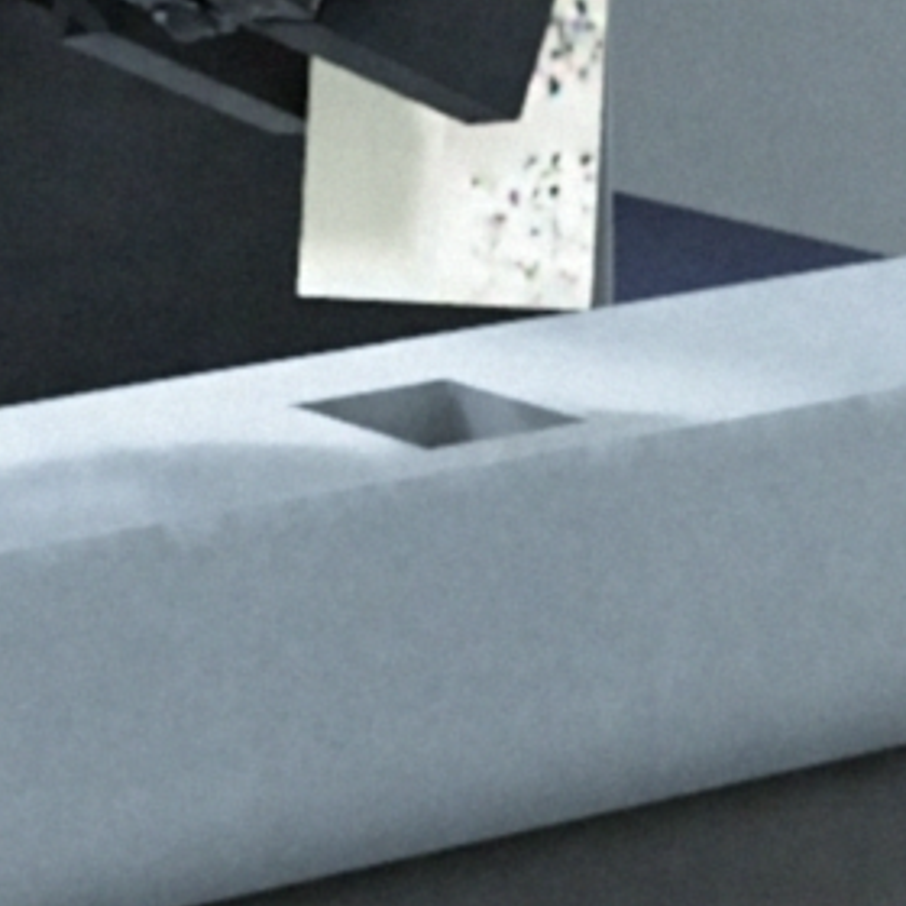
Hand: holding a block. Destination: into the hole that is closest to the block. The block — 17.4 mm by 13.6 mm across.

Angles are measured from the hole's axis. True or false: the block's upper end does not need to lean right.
true

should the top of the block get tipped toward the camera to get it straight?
yes

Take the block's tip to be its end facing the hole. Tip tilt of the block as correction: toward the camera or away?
As correction, the tip should be tilted 12° away from the camera.

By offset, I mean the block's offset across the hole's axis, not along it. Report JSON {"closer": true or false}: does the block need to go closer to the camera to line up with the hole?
{"closer": false}

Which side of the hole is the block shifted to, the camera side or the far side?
The camera side, 2 mm.
